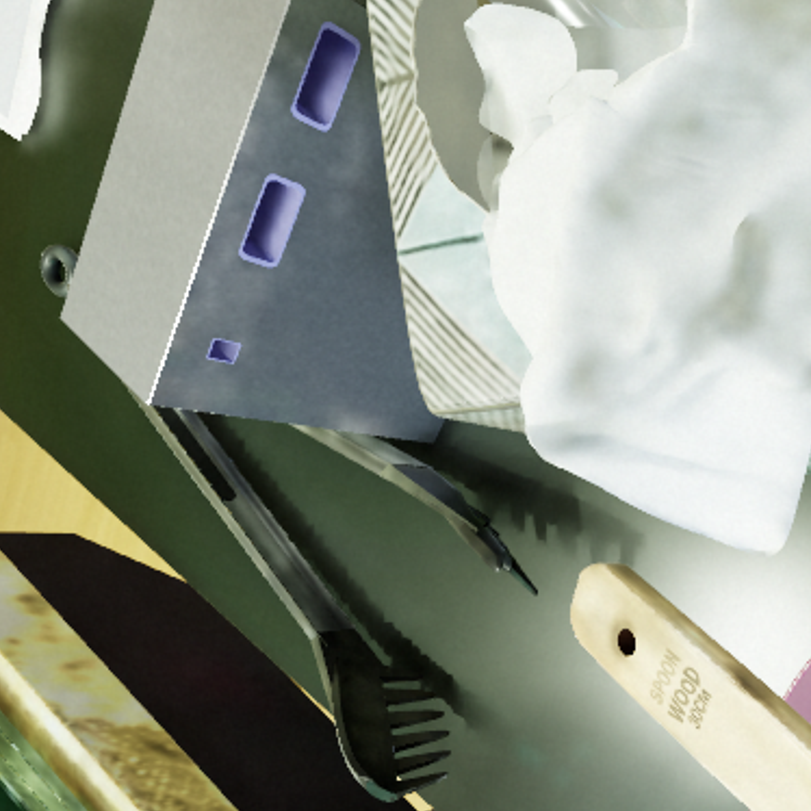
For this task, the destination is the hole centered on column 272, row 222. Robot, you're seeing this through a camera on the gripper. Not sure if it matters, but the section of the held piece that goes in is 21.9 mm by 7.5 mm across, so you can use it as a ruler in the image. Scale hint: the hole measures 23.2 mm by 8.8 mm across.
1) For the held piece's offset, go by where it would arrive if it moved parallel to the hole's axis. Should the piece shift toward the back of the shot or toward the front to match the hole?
Toward the back
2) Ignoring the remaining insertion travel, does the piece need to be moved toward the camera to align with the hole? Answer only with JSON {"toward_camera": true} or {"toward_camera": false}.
{"toward_camera": false}
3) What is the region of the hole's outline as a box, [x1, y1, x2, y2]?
[240, 177, 303, 264]
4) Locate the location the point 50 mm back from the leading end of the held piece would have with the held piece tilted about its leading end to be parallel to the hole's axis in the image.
[741, 731]
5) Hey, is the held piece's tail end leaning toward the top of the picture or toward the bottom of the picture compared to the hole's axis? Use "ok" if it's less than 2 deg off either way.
ok
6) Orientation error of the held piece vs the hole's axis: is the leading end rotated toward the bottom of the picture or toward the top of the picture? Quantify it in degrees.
down, 1 deg
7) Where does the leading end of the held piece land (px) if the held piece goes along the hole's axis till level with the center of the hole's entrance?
[180, 213]
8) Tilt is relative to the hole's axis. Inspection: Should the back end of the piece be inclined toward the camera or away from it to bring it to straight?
The back end should be inclined 15° away from the camera.
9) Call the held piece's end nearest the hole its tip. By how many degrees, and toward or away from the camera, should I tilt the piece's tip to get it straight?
15 degrees, toward the camera.
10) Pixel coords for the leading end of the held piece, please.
[586, 588]
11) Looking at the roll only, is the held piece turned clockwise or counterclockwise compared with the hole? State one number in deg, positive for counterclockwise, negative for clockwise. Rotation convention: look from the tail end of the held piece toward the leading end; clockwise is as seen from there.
9
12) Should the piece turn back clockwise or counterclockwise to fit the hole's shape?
clockwise
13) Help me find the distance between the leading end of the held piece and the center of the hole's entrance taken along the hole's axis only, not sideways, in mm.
156.8 mm
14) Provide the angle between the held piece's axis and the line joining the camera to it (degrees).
46 deg
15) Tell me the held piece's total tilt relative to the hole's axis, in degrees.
15 deg
